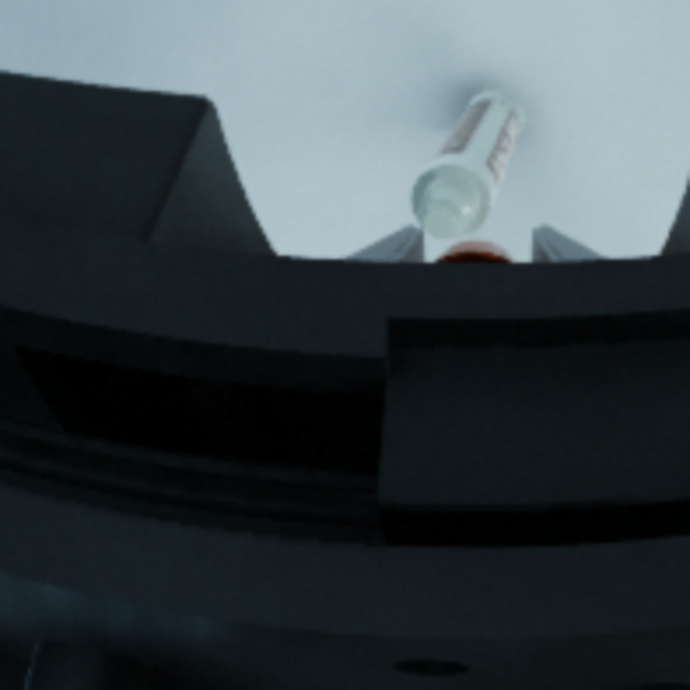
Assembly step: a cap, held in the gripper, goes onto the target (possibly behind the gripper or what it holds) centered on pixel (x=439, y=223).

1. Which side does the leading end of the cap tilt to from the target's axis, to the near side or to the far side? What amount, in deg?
Hard to tell from this view: probably between 9° to the near side and 25° to the far side. I'd look again from closer, or from another side.
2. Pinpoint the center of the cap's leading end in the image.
[478, 279]
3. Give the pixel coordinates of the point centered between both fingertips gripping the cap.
[473, 246]
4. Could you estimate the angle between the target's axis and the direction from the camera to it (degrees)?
19°
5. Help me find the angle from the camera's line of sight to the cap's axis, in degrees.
14°
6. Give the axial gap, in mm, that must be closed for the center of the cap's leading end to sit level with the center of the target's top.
29.2 mm
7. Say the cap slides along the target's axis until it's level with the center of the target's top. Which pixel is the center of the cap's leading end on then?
[490, 228]
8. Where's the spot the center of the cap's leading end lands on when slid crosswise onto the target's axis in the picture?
[418, 273]
